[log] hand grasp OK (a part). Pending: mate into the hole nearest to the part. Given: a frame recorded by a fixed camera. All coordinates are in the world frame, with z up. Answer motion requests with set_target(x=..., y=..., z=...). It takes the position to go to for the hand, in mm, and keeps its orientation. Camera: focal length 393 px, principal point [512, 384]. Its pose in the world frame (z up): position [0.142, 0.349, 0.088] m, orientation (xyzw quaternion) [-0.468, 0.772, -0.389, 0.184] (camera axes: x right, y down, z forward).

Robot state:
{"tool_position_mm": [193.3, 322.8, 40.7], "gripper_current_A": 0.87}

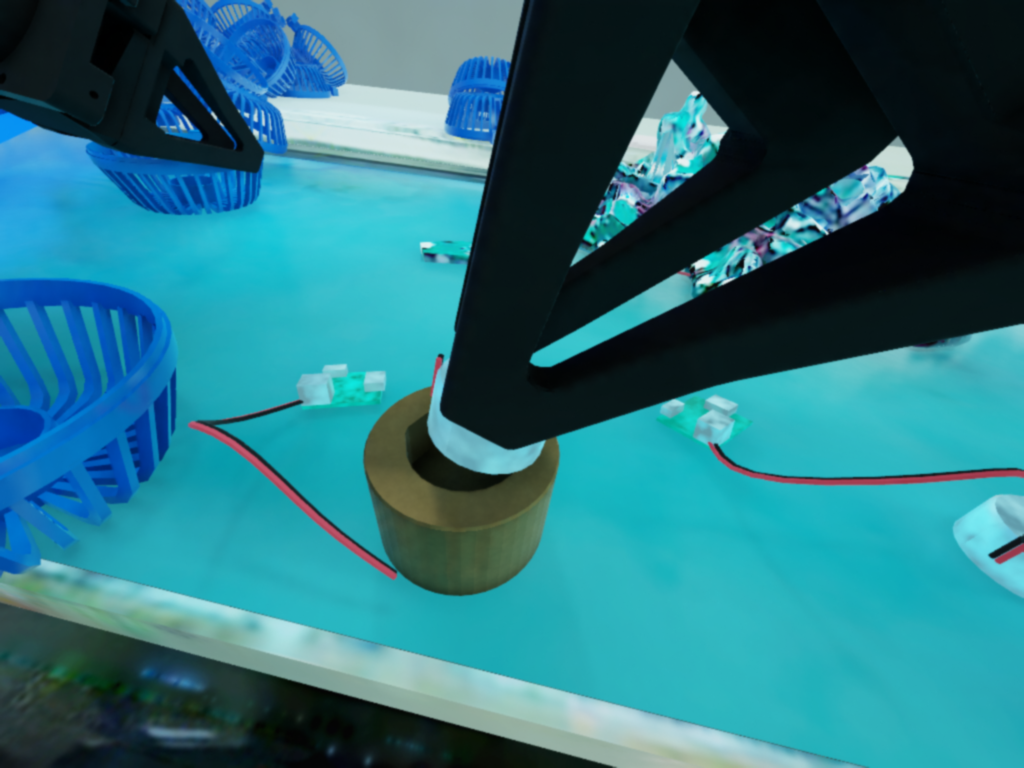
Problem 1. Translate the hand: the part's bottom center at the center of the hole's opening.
set_target(x=195.0, y=326.9, z=37.3)
